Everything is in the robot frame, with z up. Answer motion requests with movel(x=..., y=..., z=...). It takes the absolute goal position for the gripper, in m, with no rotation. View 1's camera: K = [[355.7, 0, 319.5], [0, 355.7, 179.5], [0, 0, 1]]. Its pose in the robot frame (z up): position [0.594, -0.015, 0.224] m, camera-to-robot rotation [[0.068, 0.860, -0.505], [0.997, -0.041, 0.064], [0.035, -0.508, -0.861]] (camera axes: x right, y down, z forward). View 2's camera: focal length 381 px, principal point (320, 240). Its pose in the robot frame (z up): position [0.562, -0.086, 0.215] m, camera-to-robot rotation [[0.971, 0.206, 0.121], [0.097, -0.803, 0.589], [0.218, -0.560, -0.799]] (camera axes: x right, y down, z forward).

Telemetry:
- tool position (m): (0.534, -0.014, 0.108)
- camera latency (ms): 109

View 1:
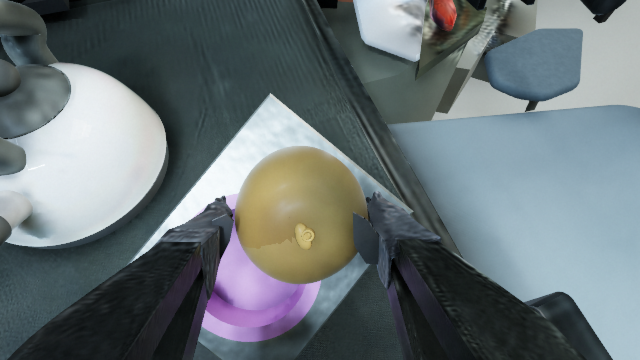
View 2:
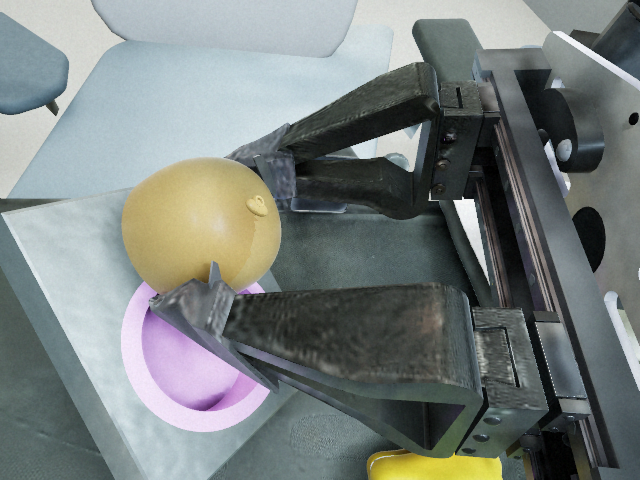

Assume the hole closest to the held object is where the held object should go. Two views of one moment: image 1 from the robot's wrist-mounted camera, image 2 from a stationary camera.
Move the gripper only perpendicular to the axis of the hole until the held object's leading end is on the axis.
movel(x=0.555, y=-0.037, z=0.096)
